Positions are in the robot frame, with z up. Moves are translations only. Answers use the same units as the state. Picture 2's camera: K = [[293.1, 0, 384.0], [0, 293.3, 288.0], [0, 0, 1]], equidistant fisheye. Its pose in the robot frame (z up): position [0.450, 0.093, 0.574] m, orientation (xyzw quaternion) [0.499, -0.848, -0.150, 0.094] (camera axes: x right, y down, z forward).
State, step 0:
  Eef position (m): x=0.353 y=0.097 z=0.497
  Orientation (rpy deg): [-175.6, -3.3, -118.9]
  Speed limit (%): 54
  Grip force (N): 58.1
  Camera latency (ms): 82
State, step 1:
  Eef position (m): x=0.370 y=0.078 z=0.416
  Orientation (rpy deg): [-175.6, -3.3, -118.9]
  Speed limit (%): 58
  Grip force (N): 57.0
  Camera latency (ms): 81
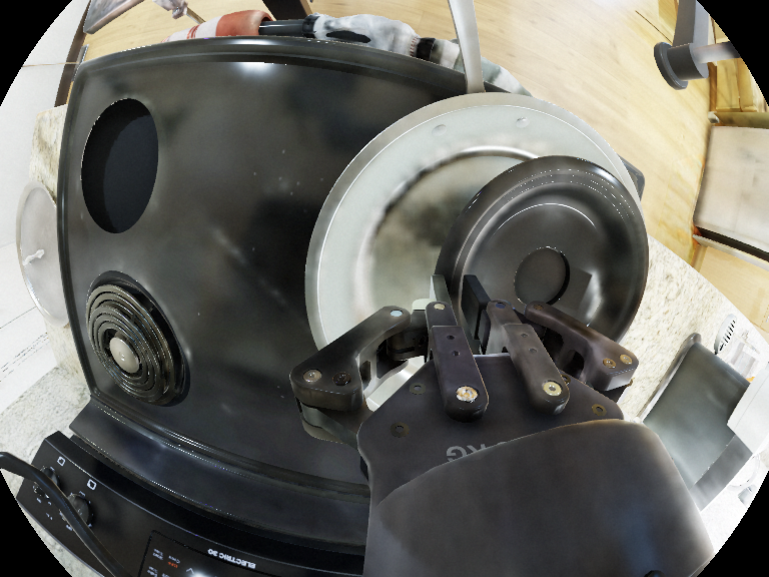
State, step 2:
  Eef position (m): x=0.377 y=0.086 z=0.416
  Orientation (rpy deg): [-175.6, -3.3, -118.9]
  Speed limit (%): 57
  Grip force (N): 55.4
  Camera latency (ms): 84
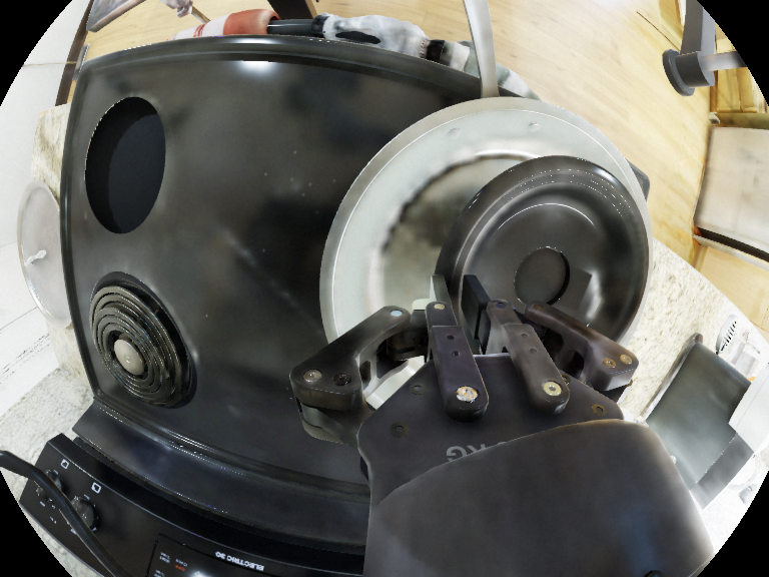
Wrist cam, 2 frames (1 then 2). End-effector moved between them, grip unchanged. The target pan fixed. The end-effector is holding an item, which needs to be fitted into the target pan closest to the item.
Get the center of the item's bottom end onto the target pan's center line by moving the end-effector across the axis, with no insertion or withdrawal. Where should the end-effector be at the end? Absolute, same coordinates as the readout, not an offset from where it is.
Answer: x=0.364 y=0.102 z=0.416
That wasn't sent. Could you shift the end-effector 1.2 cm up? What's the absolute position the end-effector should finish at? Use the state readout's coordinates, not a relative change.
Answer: x=0.377 y=0.086 z=0.428
